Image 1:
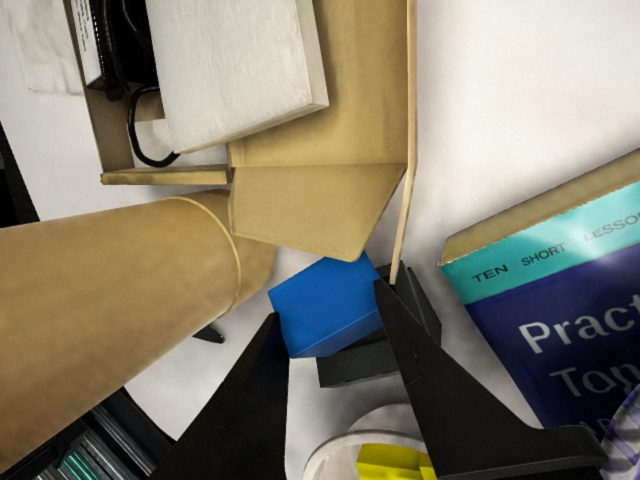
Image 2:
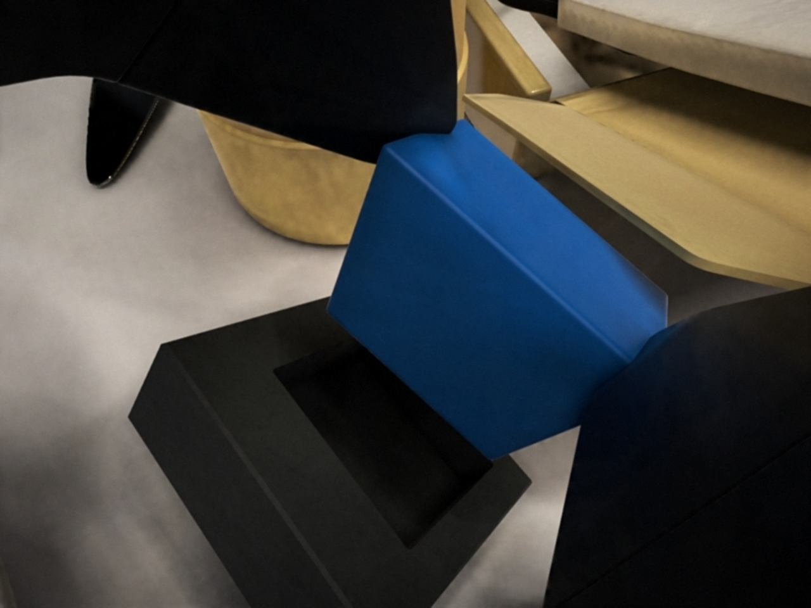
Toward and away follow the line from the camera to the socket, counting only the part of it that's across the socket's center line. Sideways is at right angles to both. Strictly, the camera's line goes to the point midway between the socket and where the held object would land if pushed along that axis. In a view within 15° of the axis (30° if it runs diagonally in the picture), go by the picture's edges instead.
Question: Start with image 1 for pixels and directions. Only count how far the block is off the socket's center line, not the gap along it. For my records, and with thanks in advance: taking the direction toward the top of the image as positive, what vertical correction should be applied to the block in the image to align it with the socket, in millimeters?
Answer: +2 mm

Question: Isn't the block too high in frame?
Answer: No

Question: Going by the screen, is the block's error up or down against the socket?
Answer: The error is down on the screen.

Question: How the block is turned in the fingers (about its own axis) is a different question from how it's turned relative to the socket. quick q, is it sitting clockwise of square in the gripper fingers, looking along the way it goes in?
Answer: no

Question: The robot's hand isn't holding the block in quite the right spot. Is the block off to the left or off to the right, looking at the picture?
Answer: It's off to the left.

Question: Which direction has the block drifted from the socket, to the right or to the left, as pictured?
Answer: It has drifted to the left.

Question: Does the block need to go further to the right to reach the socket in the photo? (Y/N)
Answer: Y

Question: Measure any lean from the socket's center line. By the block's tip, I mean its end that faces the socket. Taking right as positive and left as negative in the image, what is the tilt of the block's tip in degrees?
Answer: -2°

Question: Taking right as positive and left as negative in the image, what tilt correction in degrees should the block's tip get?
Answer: 2°

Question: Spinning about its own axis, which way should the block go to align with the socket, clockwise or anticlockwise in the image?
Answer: It should go clockwise.

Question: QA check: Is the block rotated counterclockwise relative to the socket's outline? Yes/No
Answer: Yes

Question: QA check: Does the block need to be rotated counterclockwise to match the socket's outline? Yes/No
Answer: No
